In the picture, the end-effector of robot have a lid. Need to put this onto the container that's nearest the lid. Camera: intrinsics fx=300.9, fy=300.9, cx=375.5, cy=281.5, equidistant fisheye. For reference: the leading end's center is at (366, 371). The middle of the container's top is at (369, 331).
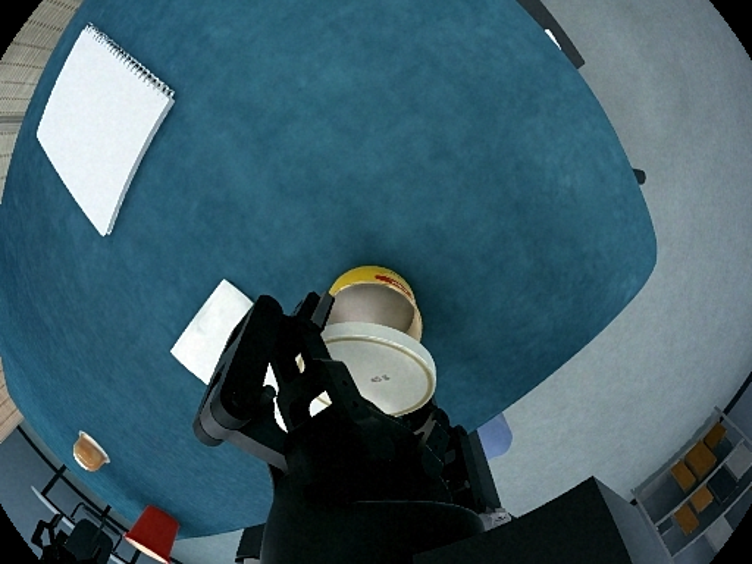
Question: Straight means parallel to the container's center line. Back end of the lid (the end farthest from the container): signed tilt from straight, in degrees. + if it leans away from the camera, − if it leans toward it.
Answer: 17°

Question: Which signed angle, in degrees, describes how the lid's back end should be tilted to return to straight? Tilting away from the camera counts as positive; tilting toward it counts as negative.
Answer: -17°

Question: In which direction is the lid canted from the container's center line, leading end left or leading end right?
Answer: right

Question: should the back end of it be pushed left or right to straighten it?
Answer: right

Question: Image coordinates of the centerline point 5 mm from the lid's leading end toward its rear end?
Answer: (364, 378)

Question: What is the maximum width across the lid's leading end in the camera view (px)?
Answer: 137 px

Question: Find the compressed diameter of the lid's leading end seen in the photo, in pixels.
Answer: 82 px

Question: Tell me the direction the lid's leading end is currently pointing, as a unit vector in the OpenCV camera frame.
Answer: [0.11, -0.58, 0.80]

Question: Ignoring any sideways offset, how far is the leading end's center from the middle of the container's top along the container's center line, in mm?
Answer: 44.6 mm

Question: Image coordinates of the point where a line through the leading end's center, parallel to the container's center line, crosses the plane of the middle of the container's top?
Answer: (368, 332)
